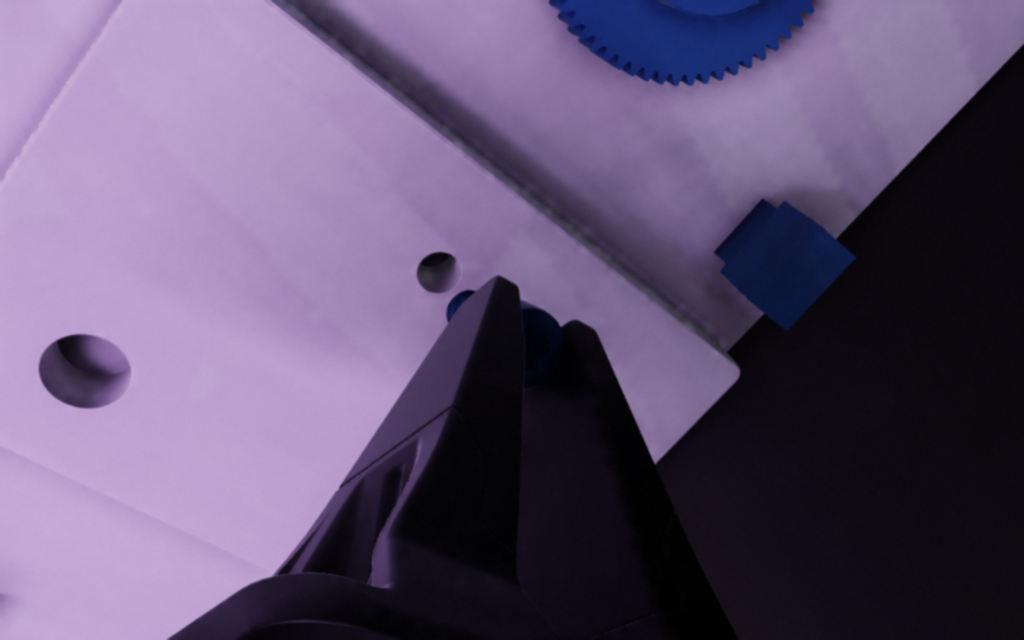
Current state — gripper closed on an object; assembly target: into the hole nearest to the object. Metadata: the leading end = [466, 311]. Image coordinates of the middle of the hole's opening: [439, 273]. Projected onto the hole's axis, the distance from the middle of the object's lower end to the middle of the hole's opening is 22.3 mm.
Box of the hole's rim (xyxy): [417, 252, 461, 293]
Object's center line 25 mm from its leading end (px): [519, 342]
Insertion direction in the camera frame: [-0.20, -0.44, 0.88]
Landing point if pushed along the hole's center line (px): [450, 264]
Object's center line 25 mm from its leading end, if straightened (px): [490, 379]
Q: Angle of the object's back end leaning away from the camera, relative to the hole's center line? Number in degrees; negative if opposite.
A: -10
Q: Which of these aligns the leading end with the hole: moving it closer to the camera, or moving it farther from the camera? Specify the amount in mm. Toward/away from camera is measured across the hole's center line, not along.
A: Farther, 1.1 mm
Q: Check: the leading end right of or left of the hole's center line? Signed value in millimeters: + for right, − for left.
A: 2.7
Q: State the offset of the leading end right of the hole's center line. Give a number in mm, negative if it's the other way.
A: 2.7
